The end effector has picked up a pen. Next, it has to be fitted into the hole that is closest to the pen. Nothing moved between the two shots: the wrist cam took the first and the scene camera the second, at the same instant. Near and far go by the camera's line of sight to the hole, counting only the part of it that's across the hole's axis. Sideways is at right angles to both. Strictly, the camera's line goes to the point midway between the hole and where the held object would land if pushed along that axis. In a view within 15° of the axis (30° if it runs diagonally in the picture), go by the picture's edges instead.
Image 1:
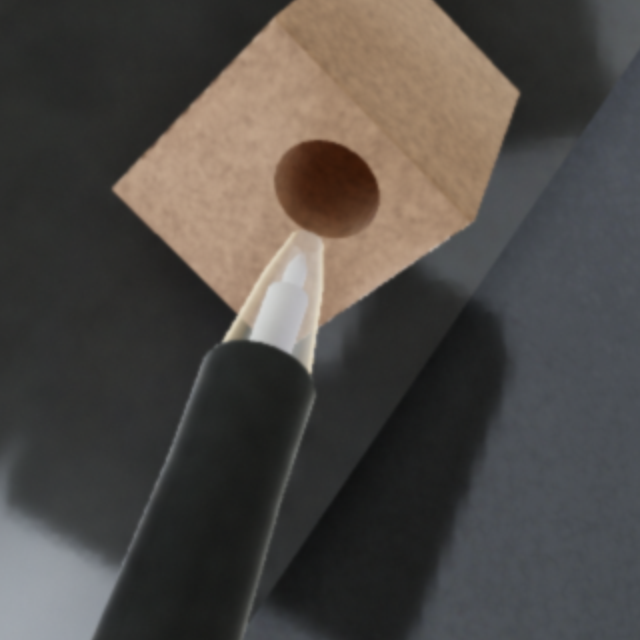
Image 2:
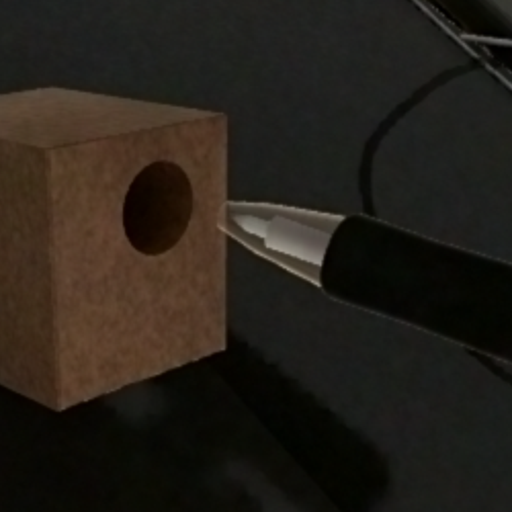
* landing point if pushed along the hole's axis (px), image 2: (165, 200)
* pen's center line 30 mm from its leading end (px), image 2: (436, 287)
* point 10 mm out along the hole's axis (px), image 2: (209, 221)
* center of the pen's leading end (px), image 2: (223, 214)
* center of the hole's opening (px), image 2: (158, 208)
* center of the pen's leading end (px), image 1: (306, 241)
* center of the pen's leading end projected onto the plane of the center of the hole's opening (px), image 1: (337, 193)
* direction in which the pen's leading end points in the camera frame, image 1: [0.29, -0.70, 0.66]
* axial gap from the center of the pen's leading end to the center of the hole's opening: 11 mm
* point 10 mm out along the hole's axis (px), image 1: (297, 231)
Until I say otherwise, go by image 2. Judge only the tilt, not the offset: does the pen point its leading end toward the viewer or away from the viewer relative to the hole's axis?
toward
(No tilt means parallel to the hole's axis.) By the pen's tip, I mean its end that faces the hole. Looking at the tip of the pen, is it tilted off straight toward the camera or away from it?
Toward
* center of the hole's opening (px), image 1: (325, 190)
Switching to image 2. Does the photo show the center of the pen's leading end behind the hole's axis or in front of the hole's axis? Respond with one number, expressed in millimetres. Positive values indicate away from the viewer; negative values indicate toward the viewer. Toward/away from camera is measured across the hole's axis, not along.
+1
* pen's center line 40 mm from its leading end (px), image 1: (178, 613)
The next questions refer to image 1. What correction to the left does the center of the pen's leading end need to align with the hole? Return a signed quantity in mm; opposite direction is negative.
+1
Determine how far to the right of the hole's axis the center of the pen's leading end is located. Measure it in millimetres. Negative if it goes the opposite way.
+1
